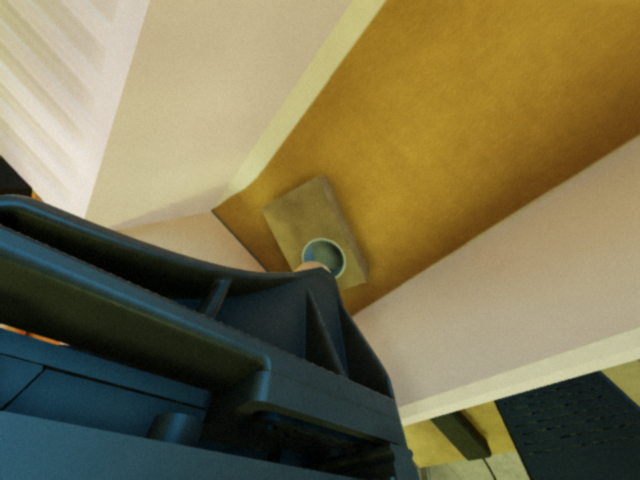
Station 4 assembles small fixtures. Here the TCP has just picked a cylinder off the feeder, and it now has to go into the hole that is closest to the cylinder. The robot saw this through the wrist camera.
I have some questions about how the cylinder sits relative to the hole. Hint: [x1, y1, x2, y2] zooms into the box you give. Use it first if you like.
[250, 210, 380, 340]
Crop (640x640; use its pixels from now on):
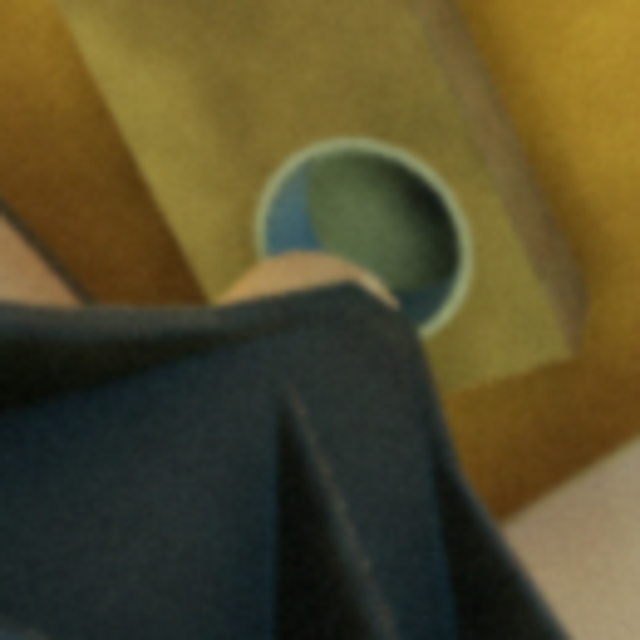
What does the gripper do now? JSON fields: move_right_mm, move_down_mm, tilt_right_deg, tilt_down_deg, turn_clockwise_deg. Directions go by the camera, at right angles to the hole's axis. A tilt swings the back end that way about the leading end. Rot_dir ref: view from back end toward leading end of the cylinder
{"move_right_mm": 3.0, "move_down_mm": -11.1, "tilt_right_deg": 0, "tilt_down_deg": 1, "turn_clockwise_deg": 0}
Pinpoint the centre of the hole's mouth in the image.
(360, 247)
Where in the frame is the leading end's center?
(316, 345)
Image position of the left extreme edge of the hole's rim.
(265, 235)
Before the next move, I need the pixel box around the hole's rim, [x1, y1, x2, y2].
[265, 149, 460, 339]
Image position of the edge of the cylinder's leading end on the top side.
(316, 251)
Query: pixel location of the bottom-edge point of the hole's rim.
(359, 338)
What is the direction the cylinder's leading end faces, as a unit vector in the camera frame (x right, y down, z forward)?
[0.31, -0.27, 0.91]
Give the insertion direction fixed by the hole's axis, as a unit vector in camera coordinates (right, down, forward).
[0.31, -0.28, 0.91]
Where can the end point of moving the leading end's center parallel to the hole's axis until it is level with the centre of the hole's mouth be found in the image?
(340, 312)
